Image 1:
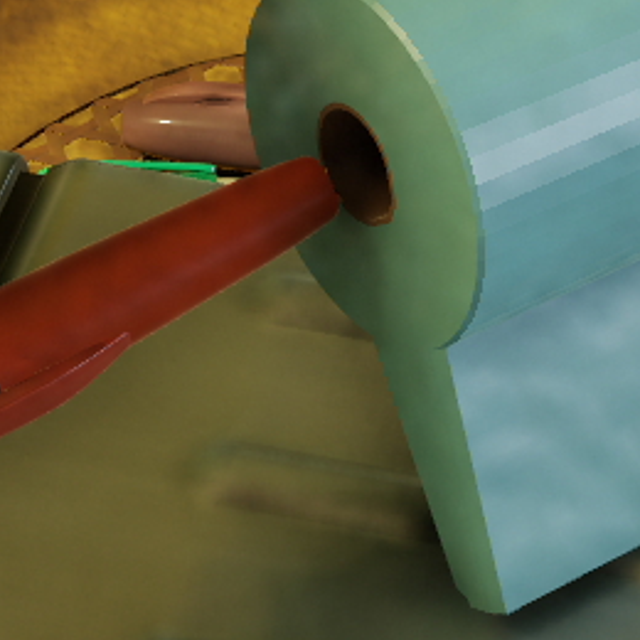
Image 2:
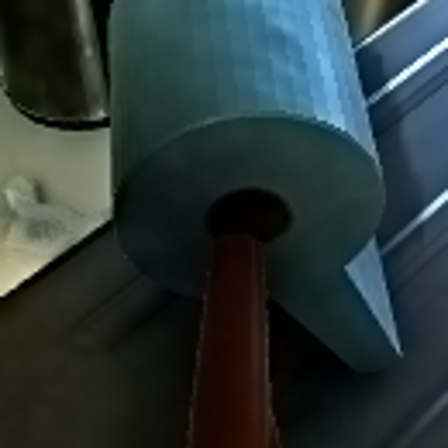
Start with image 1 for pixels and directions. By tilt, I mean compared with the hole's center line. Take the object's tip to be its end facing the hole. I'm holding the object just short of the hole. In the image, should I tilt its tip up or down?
Down
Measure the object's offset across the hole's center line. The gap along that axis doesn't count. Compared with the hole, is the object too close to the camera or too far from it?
Too far
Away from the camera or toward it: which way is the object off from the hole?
away
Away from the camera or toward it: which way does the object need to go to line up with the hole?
toward
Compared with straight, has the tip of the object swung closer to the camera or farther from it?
closer
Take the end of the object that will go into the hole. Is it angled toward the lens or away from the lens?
Toward the lens
